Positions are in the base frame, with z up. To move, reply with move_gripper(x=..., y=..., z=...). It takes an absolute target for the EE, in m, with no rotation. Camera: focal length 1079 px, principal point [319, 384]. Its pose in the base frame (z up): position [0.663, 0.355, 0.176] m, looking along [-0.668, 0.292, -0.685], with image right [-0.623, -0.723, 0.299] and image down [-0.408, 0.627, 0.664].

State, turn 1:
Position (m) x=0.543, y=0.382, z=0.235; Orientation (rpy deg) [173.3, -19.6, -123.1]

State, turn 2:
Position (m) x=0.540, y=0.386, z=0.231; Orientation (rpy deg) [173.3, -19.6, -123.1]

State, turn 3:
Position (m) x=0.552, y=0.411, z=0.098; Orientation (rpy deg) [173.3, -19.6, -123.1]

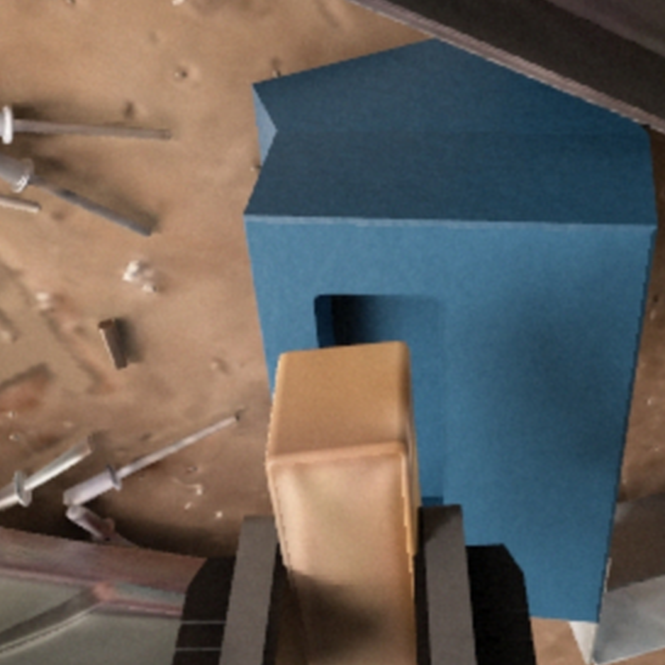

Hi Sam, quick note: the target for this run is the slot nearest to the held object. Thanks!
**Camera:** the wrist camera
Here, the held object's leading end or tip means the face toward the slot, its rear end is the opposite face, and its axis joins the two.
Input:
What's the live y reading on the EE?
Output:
0.411

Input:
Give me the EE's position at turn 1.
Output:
x=0.543, y=0.382, z=0.235
